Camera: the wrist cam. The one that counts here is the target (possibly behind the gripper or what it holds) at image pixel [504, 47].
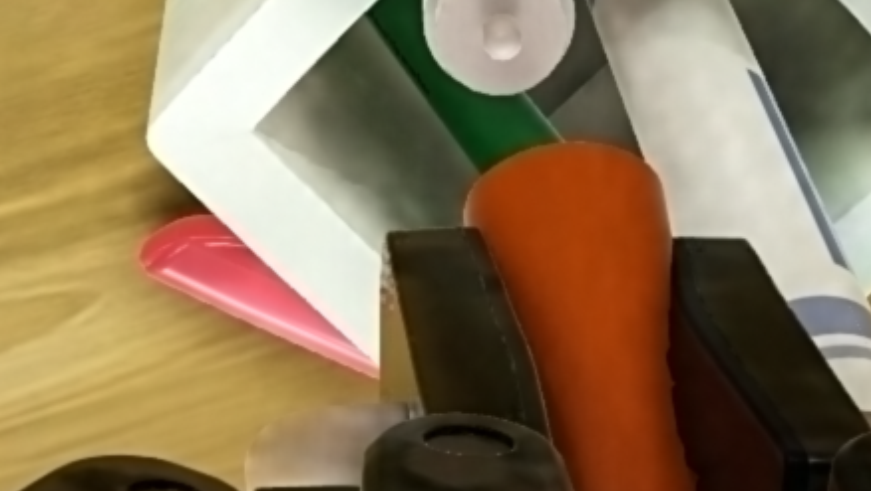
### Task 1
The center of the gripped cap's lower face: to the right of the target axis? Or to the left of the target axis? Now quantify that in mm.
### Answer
Right, 1.3 mm
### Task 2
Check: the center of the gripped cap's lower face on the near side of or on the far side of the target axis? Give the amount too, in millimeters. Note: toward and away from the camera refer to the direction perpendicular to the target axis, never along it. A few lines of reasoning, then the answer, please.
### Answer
Leading end at [562, 204], target at [504, 47]
Gap along the axis ≈ 25.3 mm
Pushed straight on, it lands at [531, 93]
Its miss has a component of 52.1 px to the far side
Scale that way ≈ 10.33 px/mm
Offset = 52.1 / 10.33 = 5.0 mm
Answer: Far side, 5.0 mm
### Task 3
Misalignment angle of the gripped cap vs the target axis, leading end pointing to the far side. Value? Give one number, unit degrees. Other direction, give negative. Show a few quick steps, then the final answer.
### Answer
If it were straight, the gripped cap would be seen about 25° from end-on
It's seen about 51° from end-on
Its rear end leans 51 - 25 = 26° to the far side, so its leading end points to the near side
Answer: -26
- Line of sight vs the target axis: 20 deg
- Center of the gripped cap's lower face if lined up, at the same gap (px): [531, 153]
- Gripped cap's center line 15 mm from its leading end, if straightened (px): [585, 286]
